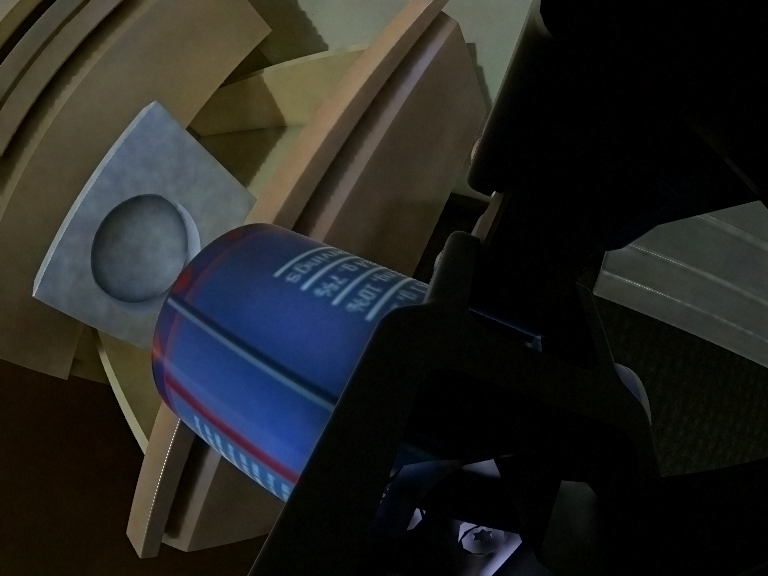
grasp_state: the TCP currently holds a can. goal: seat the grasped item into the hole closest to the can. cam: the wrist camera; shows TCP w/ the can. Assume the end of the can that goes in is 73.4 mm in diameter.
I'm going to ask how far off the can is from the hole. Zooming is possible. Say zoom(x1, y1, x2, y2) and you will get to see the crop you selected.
zoom(0, 60, 430, 490)
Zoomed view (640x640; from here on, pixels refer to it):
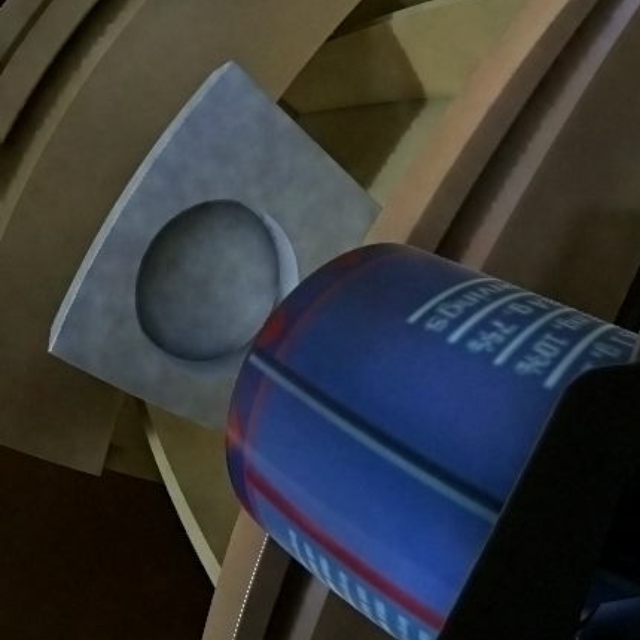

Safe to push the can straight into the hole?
Not yet. Swing the can's rear end 10° to the left and 11° toward the top of the picture, pivoting on its leading end. Move the can 0.7 mm to the left. Then slide it straight in.
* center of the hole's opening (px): (220, 292)
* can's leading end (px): (357, 398)
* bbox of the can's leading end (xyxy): [224, 241, 452, 532]
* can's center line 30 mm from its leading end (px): (461, 460)
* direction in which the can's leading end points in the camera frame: [-0.88, -0.37, 0.29]
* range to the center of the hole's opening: 21.6 cm
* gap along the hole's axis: 112.8 mm
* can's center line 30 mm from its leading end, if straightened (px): (441, 455)
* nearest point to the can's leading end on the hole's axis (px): (355, 400)
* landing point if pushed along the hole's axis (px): (221, 291)
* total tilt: 15°
